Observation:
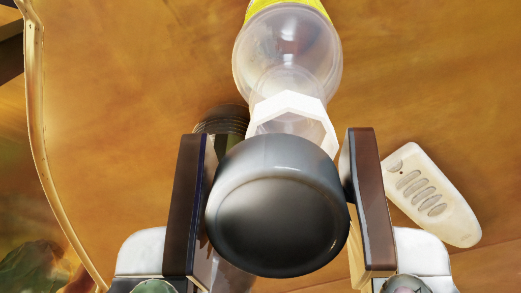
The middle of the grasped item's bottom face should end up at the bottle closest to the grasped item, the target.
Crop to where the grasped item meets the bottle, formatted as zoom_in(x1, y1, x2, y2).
zoom_in(150, 53, 390, 293)
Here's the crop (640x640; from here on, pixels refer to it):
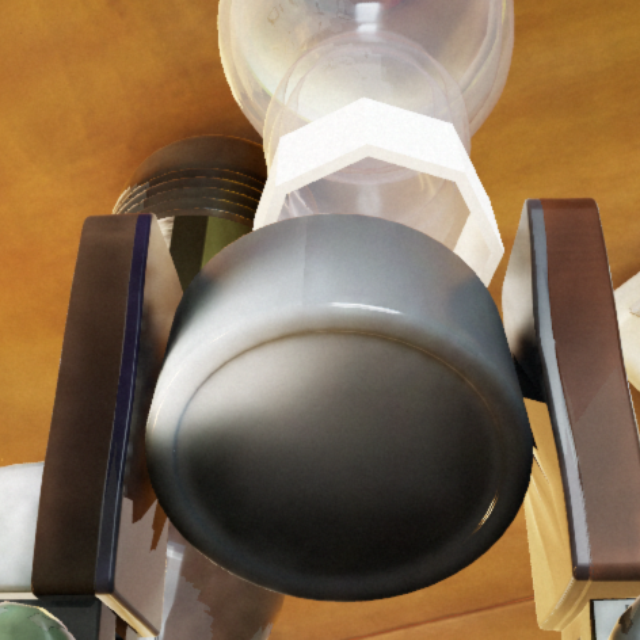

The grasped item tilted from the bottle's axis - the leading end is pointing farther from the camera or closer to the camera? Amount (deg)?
closer, 0.1°

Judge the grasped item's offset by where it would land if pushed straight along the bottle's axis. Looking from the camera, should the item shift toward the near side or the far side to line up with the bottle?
Near side

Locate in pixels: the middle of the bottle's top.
(374, 259)

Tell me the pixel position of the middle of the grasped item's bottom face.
(336, 356)

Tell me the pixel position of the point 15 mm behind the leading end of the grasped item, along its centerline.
(337, 453)

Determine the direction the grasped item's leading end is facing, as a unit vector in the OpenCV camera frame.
[0.03, -0.50, 0.87]

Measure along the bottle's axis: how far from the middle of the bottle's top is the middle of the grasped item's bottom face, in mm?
17 mm

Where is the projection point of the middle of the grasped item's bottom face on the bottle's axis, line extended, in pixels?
(380, 341)
